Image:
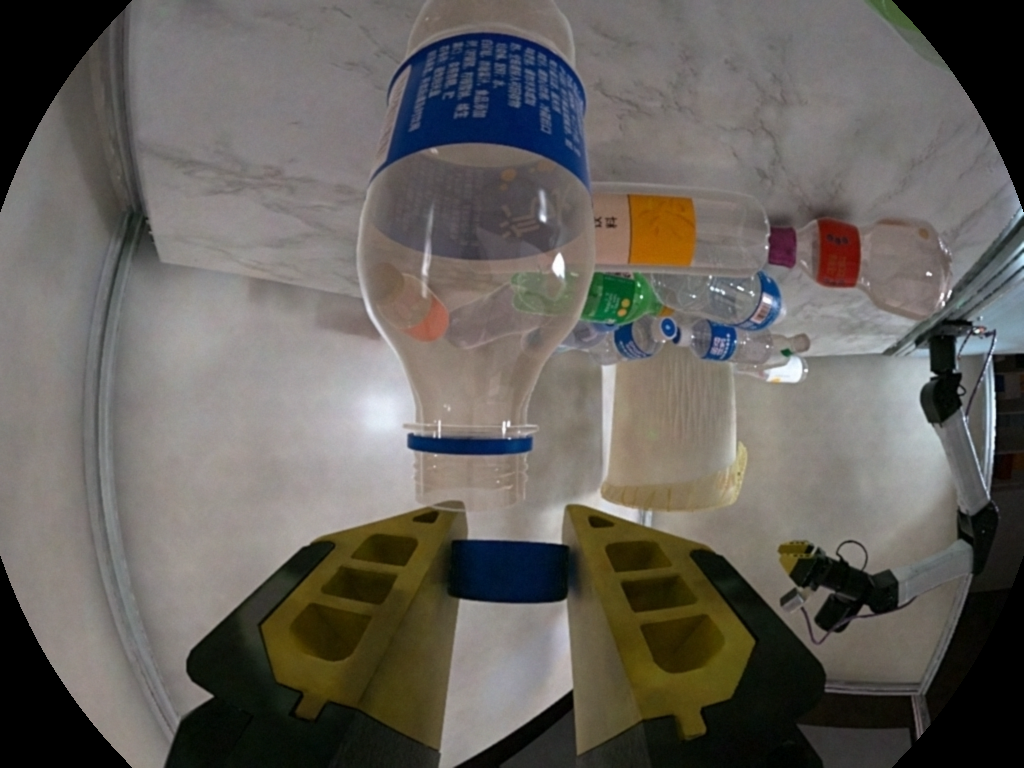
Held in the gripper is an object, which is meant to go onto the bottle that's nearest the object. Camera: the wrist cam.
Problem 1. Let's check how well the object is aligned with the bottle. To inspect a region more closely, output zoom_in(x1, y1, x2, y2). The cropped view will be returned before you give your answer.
zoom_in(350, 420, 640, 710)
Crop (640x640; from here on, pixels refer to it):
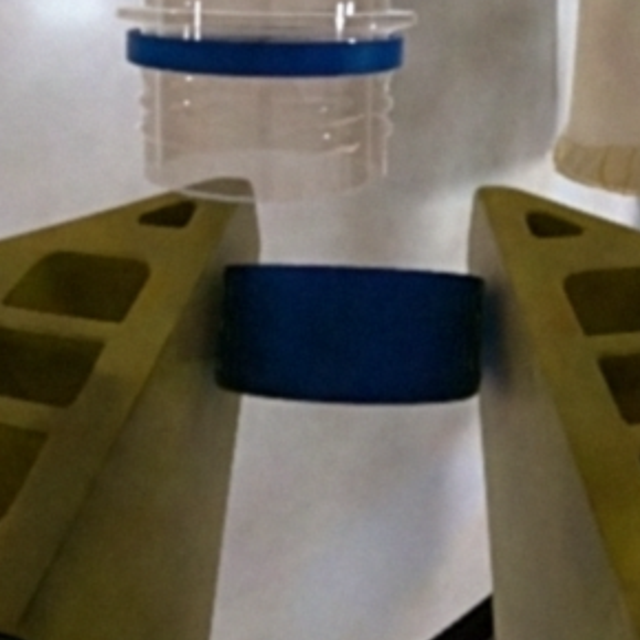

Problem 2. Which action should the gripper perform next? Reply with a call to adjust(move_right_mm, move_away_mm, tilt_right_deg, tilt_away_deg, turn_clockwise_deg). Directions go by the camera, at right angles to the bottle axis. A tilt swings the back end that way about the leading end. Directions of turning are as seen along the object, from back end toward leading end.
adjust(-9.0, 1.2, 2, 25, 0)

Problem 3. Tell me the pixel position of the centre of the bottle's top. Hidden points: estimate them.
(264, 173)

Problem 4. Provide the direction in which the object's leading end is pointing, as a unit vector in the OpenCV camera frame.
[0.04, -0.87, 0.50]

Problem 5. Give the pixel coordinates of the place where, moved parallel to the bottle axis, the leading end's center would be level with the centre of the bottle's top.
(352, 178)

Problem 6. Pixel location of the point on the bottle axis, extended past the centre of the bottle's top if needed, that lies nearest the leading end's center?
(262, 272)

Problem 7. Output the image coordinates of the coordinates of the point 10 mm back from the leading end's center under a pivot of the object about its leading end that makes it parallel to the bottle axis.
(346, 362)

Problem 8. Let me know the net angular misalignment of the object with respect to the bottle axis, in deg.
25°
